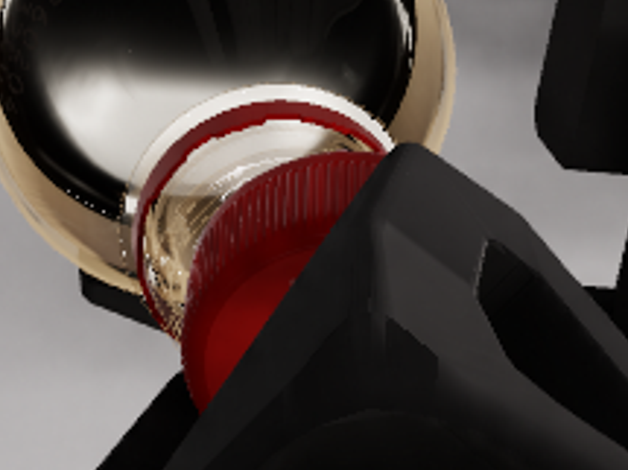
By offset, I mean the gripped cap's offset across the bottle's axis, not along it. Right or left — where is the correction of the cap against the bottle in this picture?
Left
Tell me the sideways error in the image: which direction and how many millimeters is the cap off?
Right, 5.2 mm
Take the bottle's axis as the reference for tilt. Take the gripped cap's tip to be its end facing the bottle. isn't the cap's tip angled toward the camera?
yes
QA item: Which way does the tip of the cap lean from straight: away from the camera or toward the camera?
The tip leans 2° toward the camera.
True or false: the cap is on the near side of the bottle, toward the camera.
True
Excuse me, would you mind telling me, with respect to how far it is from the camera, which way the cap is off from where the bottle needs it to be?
Too near the camera
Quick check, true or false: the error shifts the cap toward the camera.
True
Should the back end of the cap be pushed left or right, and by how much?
Right, 12°
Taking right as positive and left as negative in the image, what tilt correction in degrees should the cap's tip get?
-12°
